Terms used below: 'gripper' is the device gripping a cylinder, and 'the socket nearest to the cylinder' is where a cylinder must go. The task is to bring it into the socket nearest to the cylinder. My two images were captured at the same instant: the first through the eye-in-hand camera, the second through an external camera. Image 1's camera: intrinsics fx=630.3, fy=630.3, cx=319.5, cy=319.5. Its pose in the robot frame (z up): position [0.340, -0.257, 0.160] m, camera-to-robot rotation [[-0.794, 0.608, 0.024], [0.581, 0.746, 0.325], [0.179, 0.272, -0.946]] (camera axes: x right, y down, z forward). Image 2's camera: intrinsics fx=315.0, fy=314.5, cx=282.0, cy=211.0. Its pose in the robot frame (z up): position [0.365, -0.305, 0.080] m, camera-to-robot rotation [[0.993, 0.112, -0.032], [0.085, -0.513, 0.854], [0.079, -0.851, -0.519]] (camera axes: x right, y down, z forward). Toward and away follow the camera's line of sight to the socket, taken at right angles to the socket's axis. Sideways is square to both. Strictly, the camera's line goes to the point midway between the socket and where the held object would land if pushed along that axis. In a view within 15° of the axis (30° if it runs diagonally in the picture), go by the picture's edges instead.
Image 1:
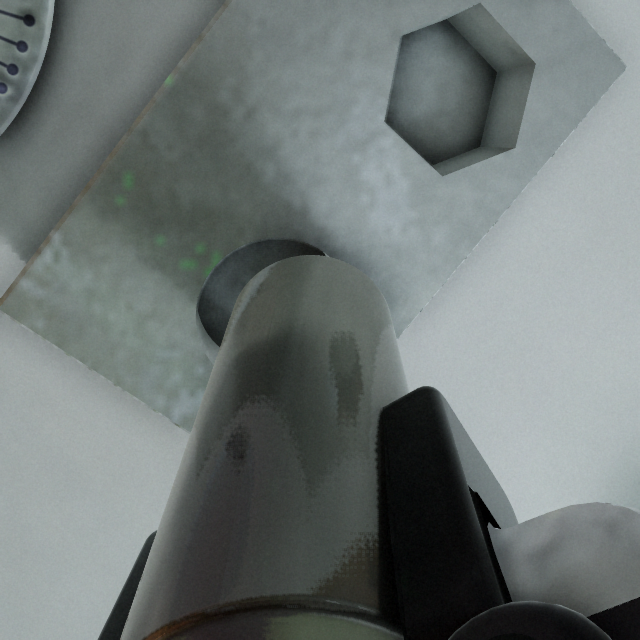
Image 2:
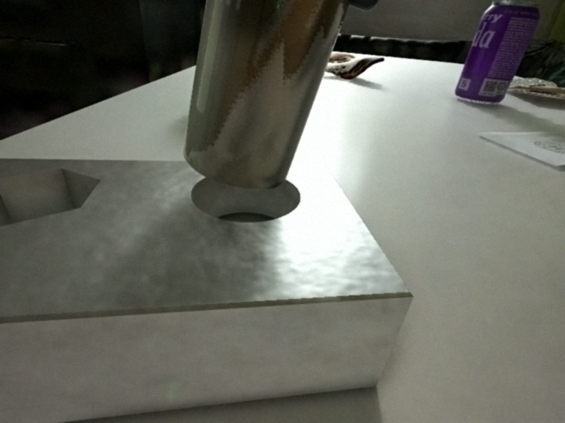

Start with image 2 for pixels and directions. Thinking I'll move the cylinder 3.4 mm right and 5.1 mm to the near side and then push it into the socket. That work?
No. Tilt the cylinder's back end 13.1° left and 2.5° to the far side, pivoting on its leading end. Then make that move, and slide it straight in.
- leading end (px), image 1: [311, 330]
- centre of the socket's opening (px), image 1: [277, 317]
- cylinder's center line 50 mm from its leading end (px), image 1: [303, 494]
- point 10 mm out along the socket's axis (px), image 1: [282, 330]
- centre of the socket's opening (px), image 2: [247, 192]
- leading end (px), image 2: [236, 163]
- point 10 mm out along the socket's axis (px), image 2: [247, 162]
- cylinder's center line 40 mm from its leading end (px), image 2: [274, 18]
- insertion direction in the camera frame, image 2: [-0.08, 0.85, 0.52]
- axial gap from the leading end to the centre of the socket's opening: 7.5 mm
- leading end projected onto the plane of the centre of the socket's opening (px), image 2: [236, 184]
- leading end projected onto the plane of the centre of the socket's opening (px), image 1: [305, 320]
